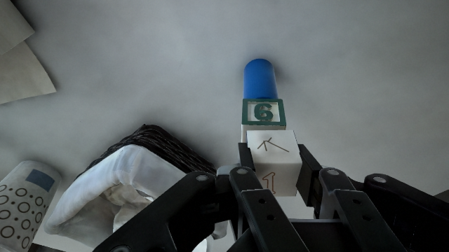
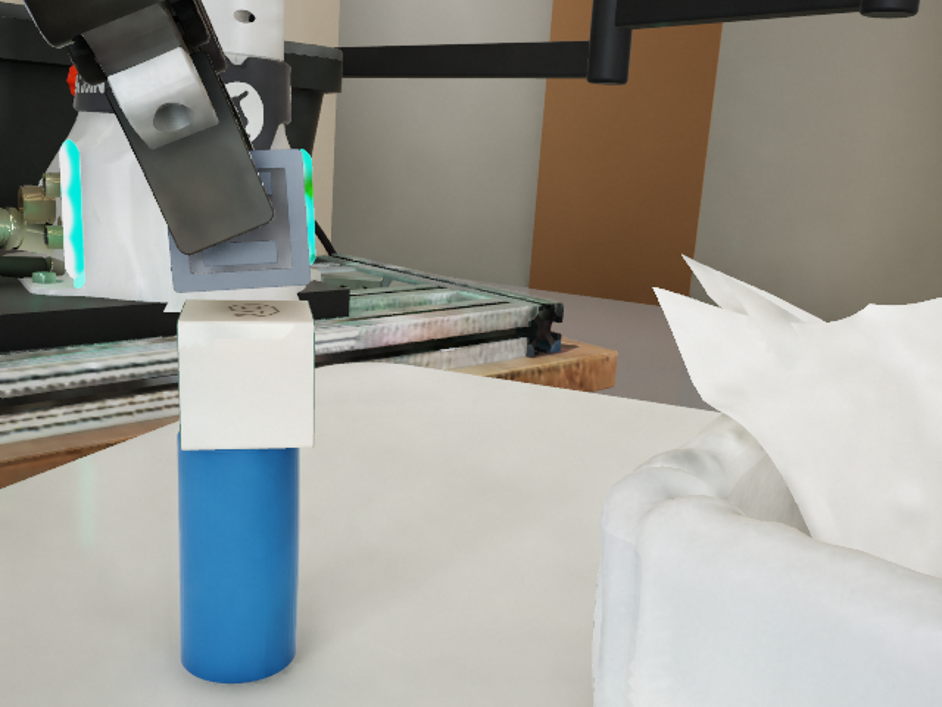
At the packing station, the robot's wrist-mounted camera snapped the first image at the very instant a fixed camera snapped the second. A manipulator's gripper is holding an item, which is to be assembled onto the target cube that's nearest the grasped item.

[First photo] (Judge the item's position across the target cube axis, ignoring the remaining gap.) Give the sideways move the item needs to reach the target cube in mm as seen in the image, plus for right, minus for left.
-3.3 mm
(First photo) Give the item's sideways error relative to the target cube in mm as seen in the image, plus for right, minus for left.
+3.3 mm
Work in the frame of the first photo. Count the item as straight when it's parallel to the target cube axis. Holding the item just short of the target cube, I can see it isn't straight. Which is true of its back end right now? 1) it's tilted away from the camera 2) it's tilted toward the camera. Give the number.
2
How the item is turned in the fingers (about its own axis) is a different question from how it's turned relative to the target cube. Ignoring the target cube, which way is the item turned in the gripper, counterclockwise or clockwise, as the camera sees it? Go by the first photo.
It's turned counterclockwise in the gripper.
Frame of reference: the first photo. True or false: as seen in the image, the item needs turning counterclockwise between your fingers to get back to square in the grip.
False
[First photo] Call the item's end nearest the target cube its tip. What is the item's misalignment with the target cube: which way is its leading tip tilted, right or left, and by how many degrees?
Left, 4.8 degrees
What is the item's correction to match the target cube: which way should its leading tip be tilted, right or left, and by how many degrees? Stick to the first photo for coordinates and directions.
Right, 4.8 degrees
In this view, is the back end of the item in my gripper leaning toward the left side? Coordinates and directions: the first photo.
No
